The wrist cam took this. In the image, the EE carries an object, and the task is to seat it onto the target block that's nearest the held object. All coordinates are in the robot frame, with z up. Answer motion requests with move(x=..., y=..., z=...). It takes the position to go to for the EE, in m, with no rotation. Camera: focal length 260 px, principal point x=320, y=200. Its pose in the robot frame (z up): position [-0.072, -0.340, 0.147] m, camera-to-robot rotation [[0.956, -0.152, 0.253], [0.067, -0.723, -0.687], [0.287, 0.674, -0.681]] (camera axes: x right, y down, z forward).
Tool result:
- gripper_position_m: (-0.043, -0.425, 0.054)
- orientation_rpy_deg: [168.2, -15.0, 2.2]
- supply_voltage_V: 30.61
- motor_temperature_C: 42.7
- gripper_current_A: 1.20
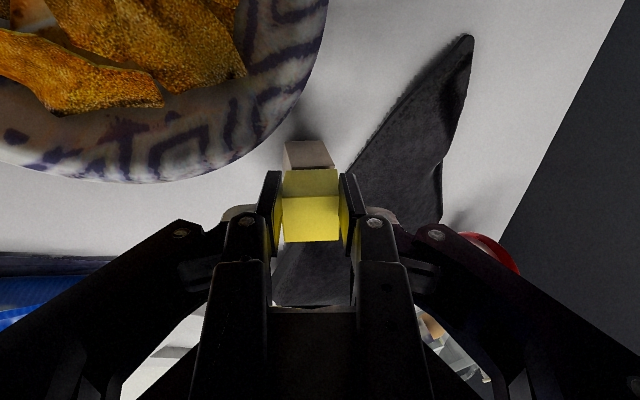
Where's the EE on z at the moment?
0.054 m

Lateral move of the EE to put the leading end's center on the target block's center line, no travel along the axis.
move(x=-0.041, y=-0.423, z=0.054)

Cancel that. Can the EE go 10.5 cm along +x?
move(x=0.062, y=-0.425, z=0.054)
